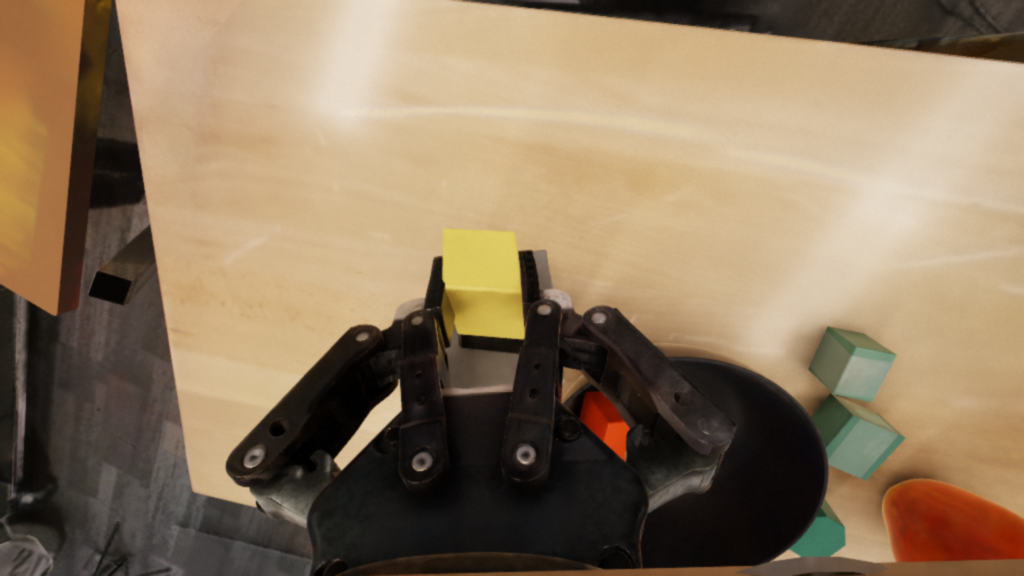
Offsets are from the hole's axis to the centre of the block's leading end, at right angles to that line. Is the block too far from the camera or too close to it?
Too far from the camera, by 3 mm.

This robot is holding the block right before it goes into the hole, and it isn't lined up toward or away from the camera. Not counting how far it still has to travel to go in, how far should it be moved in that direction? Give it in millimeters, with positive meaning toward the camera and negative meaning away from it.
+3 mm

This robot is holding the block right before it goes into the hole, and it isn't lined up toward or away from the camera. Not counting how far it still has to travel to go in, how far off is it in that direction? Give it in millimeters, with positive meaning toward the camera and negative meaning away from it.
-3 mm

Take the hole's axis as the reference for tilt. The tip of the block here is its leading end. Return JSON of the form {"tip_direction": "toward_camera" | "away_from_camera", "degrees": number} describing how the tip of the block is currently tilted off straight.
{"tip_direction": "toward_camera", "degrees": 11}
